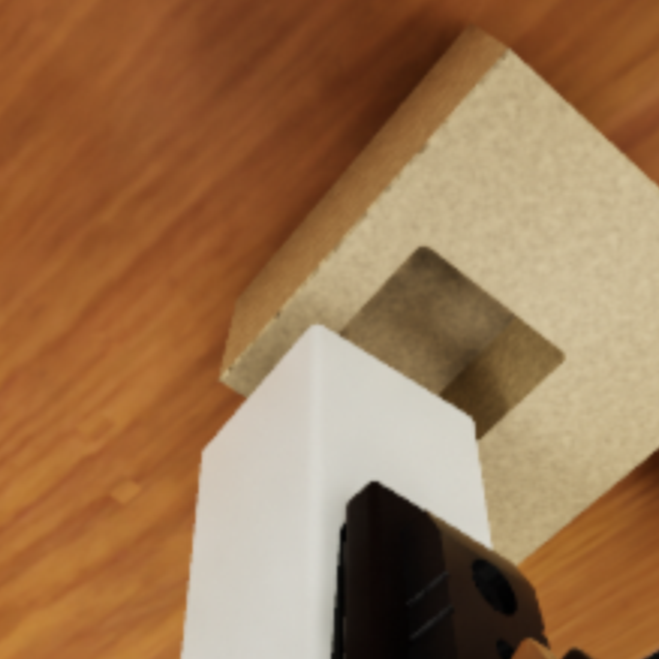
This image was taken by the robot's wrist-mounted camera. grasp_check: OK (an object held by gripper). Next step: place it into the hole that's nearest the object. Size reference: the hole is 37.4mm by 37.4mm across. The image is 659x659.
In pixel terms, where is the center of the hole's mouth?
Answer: (429, 370)
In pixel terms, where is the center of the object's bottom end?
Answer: (336, 434)
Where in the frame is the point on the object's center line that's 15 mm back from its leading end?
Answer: (338, 496)
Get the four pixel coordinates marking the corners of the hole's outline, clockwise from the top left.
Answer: (422, 241), (569, 356), (436, 479), (291, 383)
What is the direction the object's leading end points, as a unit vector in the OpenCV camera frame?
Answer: [-0.03, -0.50, 0.87]
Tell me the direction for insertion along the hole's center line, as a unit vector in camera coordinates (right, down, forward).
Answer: [-0.03, -0.43, 0.90]
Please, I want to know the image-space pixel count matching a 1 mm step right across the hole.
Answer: 5.3
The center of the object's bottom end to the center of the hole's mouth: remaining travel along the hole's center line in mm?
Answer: 12.1 mm
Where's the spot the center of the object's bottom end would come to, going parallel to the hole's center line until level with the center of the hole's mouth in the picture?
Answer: (335, 396)
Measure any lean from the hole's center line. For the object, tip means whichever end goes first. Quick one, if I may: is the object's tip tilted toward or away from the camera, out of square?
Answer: Toward
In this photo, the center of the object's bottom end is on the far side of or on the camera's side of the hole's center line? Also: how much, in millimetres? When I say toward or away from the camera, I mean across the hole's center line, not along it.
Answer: 3.2 mm to the far side
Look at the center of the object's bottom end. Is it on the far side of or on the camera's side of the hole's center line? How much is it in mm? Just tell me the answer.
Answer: 3.2 mm to the far side
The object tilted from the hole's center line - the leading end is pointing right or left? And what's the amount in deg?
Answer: 1 deg right
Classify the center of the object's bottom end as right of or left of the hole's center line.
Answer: Left
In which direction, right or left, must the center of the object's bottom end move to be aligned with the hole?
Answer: Right
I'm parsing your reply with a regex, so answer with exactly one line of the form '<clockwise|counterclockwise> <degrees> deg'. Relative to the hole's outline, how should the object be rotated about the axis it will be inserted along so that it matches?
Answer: clockwise 2 deg
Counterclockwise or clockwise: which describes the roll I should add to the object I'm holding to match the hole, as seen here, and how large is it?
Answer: Clockwise, 2°.
